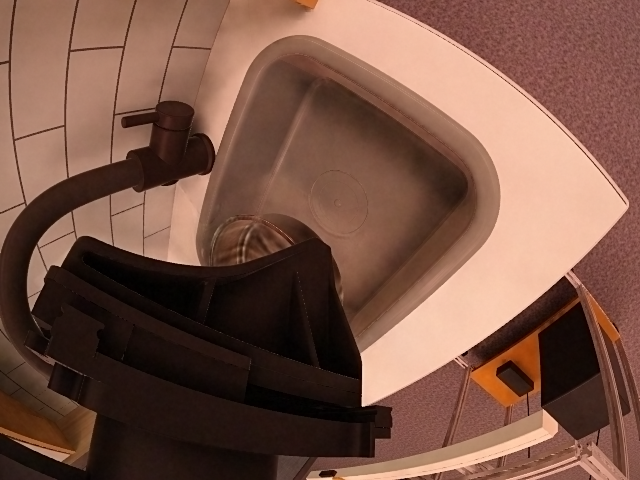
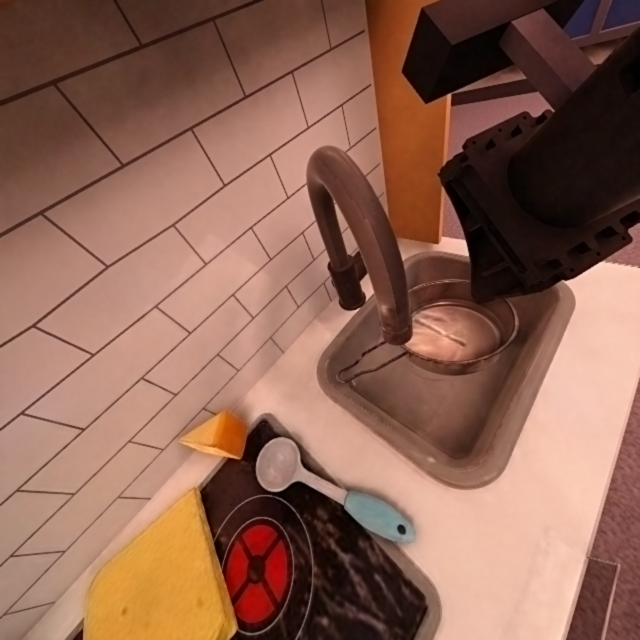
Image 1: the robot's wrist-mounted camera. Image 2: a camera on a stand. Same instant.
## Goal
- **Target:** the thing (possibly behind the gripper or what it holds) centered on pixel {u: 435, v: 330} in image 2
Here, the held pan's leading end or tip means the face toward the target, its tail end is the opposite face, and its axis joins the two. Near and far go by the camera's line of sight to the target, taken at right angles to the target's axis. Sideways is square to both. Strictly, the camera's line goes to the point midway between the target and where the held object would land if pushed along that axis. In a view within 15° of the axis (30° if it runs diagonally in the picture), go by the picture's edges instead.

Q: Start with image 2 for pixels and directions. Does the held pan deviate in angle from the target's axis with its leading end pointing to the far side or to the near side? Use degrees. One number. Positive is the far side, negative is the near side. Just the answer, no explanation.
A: -4
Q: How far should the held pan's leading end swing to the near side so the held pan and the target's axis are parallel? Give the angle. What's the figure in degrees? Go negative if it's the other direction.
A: -4
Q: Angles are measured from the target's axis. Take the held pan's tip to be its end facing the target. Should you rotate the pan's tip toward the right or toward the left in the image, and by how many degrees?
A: Toward the left, 3°
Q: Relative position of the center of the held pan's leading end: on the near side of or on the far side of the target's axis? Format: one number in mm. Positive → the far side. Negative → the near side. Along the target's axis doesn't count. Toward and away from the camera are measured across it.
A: -18
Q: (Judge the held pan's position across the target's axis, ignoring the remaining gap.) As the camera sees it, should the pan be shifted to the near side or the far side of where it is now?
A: the far side
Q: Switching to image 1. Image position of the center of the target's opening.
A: [291, 239]
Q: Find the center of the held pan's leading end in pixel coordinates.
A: [288, 277]
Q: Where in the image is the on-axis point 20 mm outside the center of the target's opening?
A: [273, 251]
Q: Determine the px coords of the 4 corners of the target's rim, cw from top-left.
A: [268, 34], [506, 193], [312, 375], [196, 261]
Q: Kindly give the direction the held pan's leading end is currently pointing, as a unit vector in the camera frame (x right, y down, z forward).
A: [0.55, -0.28, 0.78]
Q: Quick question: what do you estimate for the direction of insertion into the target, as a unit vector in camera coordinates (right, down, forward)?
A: [0.51, -0.37, 0.77]
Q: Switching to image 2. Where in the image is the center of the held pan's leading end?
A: [446, 336]
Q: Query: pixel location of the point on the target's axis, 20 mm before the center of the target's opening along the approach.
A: [435, 318]
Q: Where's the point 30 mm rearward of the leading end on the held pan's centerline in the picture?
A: [446, 314]
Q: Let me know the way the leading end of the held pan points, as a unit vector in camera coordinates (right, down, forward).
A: [0.34, 0.67, 0.66]
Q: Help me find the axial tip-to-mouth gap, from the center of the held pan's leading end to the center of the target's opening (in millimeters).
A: 16 mm
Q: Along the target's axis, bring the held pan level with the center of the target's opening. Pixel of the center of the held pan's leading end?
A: [445, 345]
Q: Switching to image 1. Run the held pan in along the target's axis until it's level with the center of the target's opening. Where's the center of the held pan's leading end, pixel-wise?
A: [301, 266]
